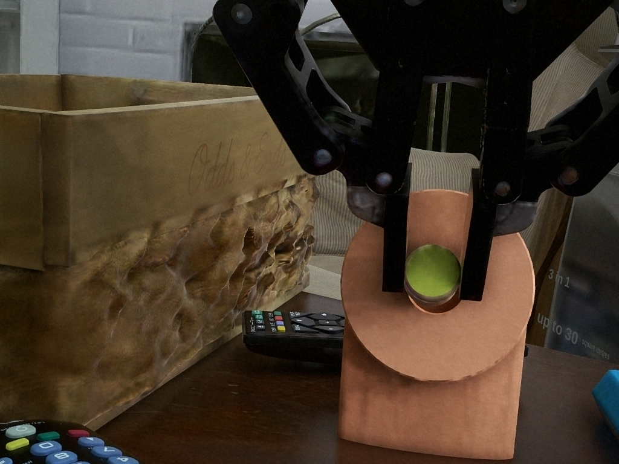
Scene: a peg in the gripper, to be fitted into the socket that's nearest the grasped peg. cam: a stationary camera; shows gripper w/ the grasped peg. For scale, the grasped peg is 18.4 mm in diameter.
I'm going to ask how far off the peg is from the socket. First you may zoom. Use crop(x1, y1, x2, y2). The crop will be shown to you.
crop(380, 210, 520, 350)
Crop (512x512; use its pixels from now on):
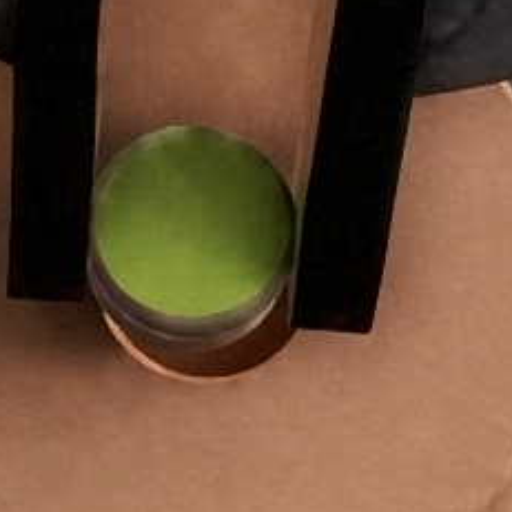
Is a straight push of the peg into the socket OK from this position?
Not yet. Tilt the peg's rear end 4° left and 7° down in the image, pivoting on its leading end. Move the peg 1.6 mm right and 2.0 mm down in the image. Then push it straight in.
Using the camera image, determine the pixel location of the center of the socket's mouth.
[204, 274]
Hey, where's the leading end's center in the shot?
[185, 253]
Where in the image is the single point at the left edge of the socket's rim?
[95, 274]
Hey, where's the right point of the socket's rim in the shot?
[314, 274]
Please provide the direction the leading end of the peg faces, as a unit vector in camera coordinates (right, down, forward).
[0.10, 0.16, 0.98]
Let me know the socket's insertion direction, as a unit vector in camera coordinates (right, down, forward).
[0.16, 0.04, 0.99]
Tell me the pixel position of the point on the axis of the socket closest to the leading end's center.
[203, 275]
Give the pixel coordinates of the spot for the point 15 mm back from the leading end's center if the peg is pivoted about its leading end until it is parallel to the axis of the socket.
[179, 254]
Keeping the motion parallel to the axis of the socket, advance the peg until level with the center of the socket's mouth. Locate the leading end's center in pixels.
[186, 253]
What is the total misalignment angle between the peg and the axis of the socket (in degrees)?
8°
